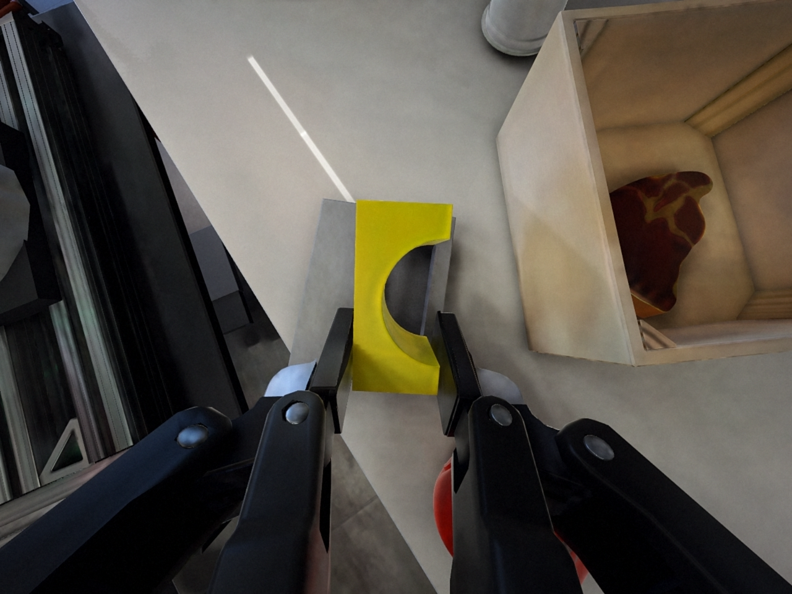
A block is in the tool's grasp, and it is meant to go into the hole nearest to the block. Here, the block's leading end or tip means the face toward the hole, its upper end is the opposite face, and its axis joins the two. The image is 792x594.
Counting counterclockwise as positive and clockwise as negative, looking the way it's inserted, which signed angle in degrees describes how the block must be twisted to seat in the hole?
-6°
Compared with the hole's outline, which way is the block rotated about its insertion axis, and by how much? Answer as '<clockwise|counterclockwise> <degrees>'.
counterclockwise 6
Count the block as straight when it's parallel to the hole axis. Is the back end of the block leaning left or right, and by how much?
Right, 2°
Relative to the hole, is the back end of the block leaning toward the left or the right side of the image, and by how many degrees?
Toward the right side, 2 degrees
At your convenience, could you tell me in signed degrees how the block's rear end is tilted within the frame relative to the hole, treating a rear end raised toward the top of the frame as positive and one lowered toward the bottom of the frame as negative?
-16°
